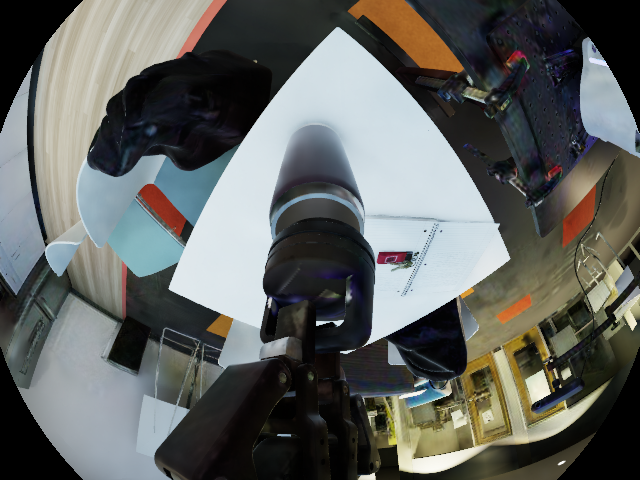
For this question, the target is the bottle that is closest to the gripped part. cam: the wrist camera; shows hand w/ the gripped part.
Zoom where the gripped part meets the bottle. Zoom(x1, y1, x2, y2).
zoom(220, 160, 400, 340)
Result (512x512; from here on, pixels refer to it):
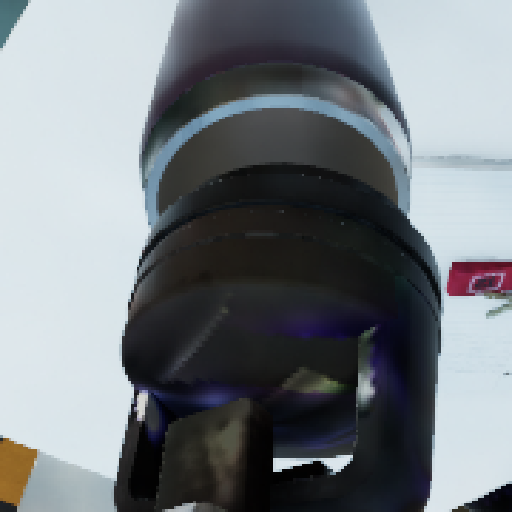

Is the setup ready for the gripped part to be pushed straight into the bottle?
No. Tilt the gripped part's rear end 8° right, pivoting on its leading end. Shift the gripped part 3 mm left and 1 mm toward the camera. Then slide it straight in.

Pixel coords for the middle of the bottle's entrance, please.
(277, 210)

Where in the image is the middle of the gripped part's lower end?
(292, 267)

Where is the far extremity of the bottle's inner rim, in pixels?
(282, 293)

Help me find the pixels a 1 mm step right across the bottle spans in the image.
3.5

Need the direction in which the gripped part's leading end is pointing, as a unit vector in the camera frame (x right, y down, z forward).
[0.11, -0.69, 0.72]

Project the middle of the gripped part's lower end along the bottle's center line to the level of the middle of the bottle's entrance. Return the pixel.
(289, 211)
